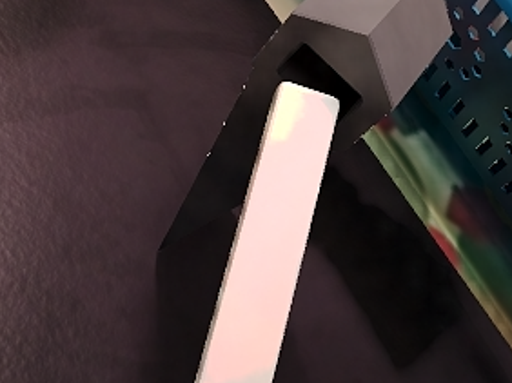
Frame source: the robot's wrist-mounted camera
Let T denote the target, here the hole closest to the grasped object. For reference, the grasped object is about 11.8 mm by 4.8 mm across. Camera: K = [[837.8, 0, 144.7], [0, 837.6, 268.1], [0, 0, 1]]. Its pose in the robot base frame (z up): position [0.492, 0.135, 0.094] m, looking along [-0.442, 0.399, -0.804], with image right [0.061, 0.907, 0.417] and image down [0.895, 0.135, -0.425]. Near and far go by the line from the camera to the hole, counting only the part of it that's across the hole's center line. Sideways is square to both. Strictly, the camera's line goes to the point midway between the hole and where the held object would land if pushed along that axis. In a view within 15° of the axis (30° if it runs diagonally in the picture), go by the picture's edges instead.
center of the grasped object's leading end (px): (308,93)
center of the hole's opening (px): (319,85)
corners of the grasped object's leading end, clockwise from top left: (281,77), (342,97), (333,109), (274,90)
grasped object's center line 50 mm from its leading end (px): (242,347)
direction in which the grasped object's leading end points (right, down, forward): [0.28, -0.91, 0.31]
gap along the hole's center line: 4.3 mm
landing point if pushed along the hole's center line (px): (318,83)
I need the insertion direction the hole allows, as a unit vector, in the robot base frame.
[-0.76, 0.65, 0.00]
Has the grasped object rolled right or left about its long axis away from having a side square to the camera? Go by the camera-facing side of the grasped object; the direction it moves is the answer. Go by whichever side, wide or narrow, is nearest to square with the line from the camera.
right
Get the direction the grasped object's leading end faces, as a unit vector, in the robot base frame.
[-0.93, 0.26, 0.25]
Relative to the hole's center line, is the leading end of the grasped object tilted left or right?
left
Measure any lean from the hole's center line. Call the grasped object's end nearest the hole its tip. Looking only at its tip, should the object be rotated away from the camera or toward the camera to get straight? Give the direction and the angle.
Away from the camera, 17°
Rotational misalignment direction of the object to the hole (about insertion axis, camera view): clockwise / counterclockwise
counterclockwise
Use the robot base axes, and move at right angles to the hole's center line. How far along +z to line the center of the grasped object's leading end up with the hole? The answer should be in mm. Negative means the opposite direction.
-0.2
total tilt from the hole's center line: 29 deg
